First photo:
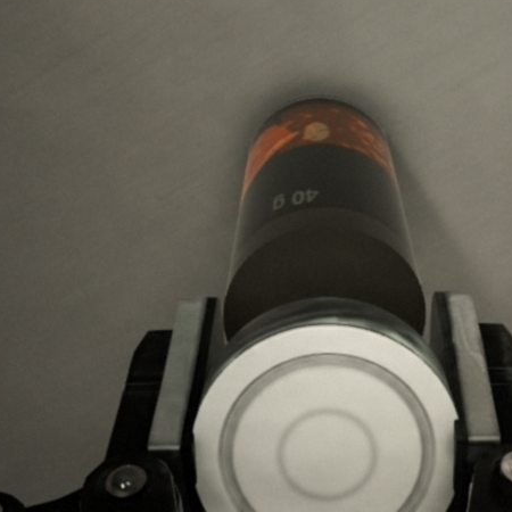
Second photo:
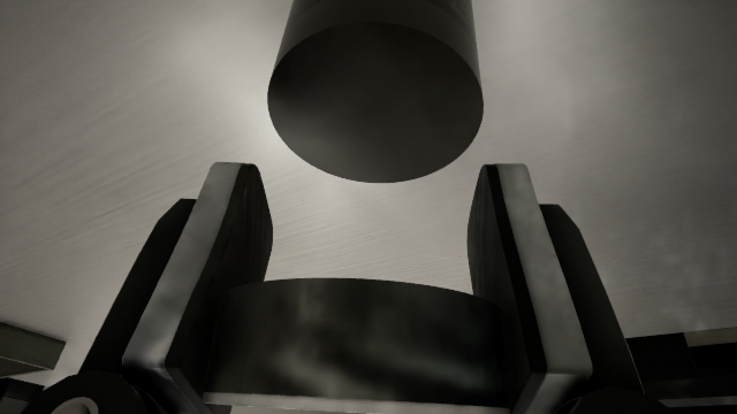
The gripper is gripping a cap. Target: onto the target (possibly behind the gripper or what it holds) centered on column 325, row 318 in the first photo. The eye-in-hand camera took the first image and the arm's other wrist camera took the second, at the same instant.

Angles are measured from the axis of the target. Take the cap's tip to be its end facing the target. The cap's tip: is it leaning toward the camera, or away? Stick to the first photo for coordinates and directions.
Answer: away
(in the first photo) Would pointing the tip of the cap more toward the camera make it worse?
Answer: No
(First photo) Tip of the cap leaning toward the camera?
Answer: No
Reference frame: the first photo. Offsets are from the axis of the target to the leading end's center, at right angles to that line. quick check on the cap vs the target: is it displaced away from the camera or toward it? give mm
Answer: toward the camera, 3.5 mm
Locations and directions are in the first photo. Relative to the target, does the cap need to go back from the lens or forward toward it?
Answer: Back from the lens, 3.5 mm.
